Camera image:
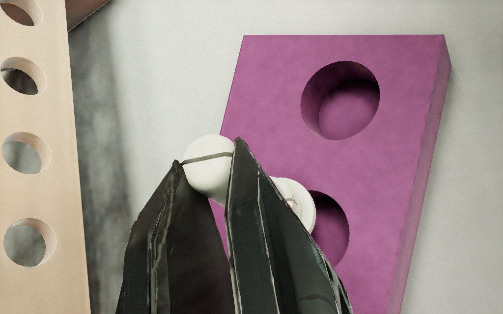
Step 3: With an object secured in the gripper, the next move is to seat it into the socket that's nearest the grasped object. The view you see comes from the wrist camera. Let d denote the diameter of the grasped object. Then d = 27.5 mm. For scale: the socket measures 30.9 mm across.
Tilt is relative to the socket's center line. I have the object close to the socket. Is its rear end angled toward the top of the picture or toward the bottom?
Top
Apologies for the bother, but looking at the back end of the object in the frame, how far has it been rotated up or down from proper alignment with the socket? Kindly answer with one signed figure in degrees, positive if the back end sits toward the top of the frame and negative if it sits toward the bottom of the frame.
+12°
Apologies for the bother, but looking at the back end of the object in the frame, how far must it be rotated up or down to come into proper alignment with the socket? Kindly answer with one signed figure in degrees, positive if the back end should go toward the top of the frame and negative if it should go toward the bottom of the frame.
-12°
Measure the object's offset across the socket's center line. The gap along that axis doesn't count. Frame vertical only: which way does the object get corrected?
Toward the bottom
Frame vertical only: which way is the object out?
Toward the top
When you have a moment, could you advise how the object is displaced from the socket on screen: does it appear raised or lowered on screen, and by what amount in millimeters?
Raised, 4.7 mm
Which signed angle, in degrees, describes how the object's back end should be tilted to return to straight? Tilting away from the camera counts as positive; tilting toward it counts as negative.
+6°
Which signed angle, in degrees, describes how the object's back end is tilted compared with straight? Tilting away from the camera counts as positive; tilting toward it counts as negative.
-6°
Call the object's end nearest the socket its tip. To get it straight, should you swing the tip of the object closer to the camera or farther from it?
closer
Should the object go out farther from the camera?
No
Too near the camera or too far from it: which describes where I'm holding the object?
Too far from it.
